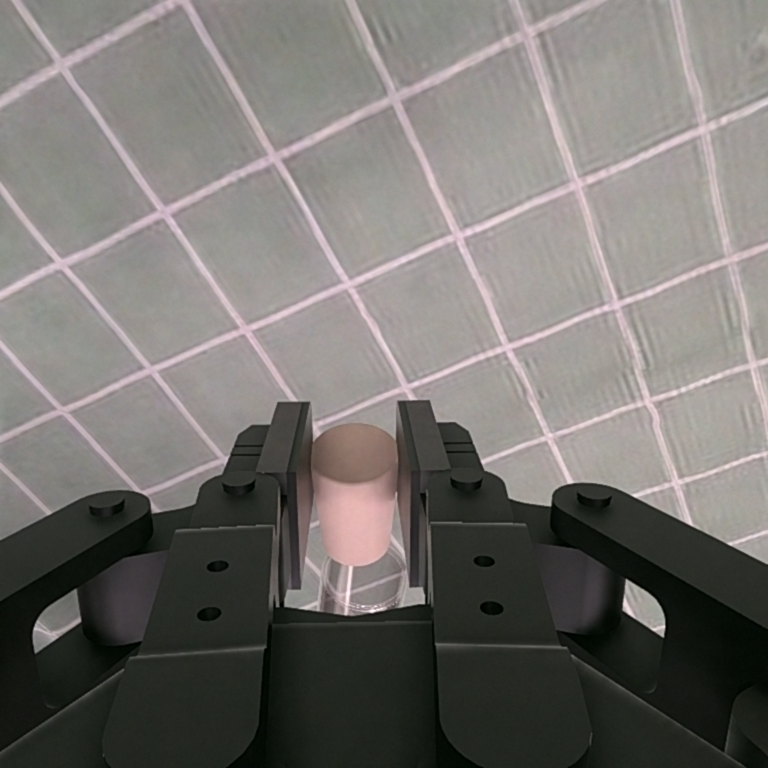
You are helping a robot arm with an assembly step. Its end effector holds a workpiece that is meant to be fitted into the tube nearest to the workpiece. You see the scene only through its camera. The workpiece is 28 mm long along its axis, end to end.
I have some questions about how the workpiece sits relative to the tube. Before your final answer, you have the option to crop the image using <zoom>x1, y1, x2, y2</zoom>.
<zoom>200, 390, 460, 650</zoom>
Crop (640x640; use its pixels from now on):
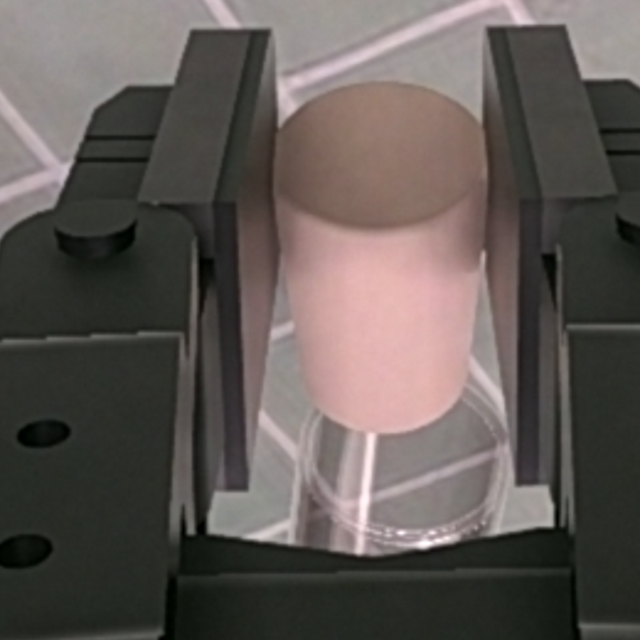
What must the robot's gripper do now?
Tilt the workpiece's tail end 7 degrees to the right, pivoting on its leading end. Shift the workpiece 0.0031 m to the right and 0.0075 m nearer to the camera. Then slide it straight in.
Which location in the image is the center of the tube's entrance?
(406, 447)
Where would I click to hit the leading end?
(385, 370)
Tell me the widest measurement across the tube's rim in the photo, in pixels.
190
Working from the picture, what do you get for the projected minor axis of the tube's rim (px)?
151
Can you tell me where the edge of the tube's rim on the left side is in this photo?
(312, 431)
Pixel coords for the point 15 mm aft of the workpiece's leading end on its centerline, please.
(382, 258)
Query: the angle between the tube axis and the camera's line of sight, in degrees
39
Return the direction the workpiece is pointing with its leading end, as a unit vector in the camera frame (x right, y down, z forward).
[-0.01, 0.78, 0.62]
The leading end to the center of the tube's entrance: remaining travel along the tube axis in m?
0.0012 m
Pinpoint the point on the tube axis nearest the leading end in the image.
(408, 438)
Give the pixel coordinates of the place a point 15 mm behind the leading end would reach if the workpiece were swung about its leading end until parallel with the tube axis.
(402, 257)
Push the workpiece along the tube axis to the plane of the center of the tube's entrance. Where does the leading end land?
(383, 378)
